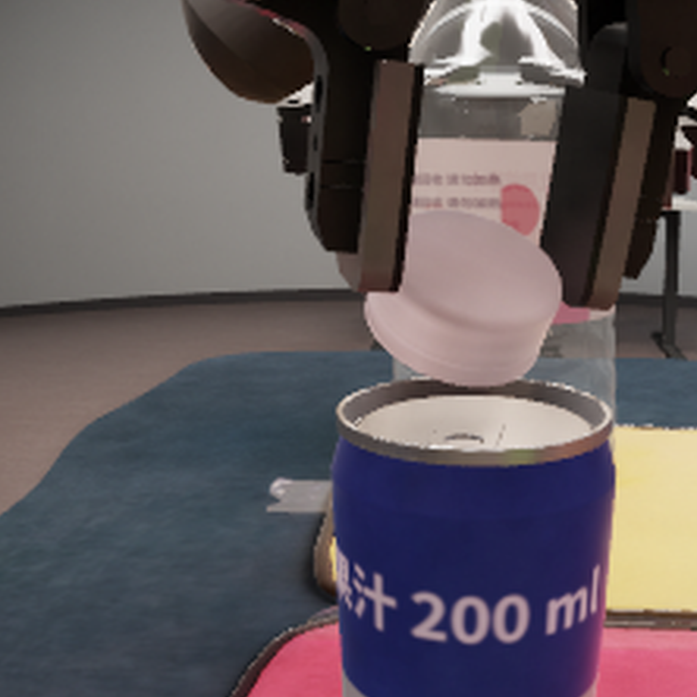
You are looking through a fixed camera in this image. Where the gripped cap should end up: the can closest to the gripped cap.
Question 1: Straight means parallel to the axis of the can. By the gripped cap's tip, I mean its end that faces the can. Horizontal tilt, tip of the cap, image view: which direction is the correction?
Right
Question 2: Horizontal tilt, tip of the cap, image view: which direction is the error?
Left
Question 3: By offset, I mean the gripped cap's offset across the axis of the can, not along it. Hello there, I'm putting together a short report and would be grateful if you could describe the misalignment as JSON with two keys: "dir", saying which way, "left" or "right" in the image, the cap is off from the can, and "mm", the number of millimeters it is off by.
{"dir": "left", "mm": 3.9}
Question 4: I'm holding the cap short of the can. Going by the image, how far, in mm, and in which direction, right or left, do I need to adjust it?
3.9 mm, right
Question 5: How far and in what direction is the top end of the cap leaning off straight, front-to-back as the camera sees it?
29° toward the camera
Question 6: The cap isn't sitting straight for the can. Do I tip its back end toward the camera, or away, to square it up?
Away
